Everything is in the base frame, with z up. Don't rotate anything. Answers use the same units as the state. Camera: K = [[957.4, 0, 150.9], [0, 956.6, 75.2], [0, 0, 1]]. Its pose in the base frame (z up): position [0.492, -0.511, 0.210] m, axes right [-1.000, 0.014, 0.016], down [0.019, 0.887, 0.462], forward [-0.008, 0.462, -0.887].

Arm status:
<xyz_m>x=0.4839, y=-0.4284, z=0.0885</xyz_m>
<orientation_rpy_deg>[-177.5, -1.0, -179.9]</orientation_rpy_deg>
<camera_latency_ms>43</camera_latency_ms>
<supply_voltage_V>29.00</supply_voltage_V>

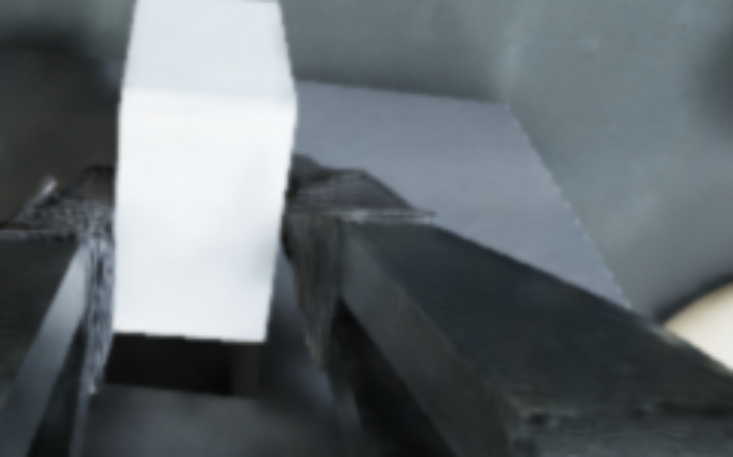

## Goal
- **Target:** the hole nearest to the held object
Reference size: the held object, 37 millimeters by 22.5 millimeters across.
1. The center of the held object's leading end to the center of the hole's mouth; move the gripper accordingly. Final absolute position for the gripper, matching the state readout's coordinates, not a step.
x=0.4848, y=-0.4199, z=0.0885

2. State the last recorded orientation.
[-177.5, -1.0, -179.9]
